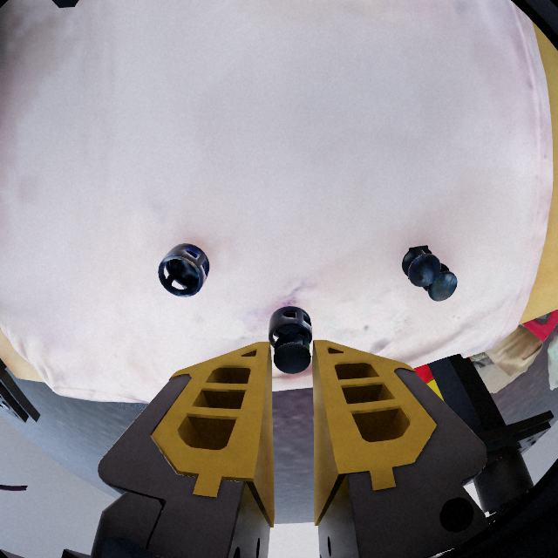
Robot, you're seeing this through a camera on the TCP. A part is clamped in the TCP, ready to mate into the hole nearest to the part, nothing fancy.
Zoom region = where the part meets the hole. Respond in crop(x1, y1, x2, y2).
crop(250, 290, 350, 390)
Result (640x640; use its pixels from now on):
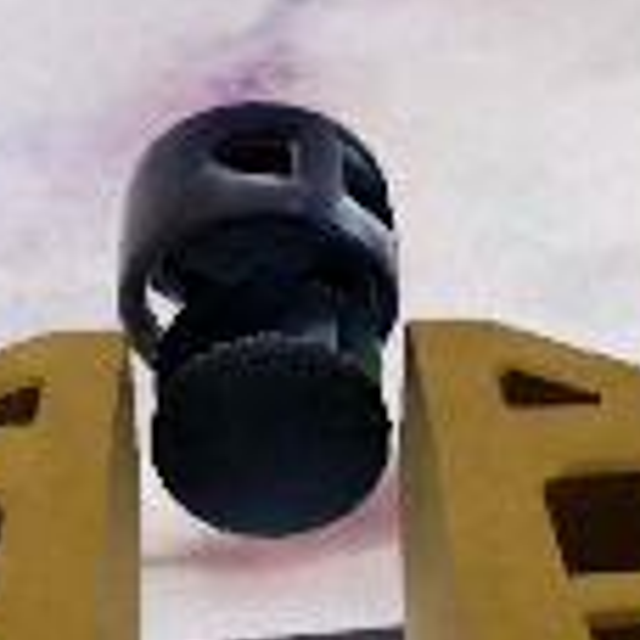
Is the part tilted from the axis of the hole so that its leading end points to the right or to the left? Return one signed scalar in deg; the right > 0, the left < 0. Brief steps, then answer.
Leading end at (268, 370)
10 mm back along its center line: (271, 477)
If it were straight, that would be at (271, 504)
The difference has a component of 1.2 px to the right
At about 19.1 px/mm, that's 1.2 / 19.1 = 0.1 mm
Its tail end leans asin(0.1 / 10) = 1° that way, so its leading end points to the left
=> -1
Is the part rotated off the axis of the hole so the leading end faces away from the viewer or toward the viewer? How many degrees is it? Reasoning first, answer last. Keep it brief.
If it were straight, the part would be seen about 46° from end-on
It's seen about 34° from end-on
Its tail end leans 46 - 34 = 12° toward the viewer, so its leading end points away from the viewer
=> away, 12°
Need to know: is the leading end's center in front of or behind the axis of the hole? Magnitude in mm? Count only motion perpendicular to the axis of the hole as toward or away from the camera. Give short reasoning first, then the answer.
Leading end at (268, 370), hole at (259, 316)
Gap along the axis ≈ 1.9 mm
Pushed straight in, it lands at (267, 347)
Its miss has a component of 32.0 px away from the viewer
Scale that way ≈ 12.36 px/mm
Offset = 32.0 / 12.36 = 2.6 mm
=> behind, 2.6 mm
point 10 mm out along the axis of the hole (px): (261, 446)
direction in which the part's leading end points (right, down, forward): [0.02, -0.34, 0.94]
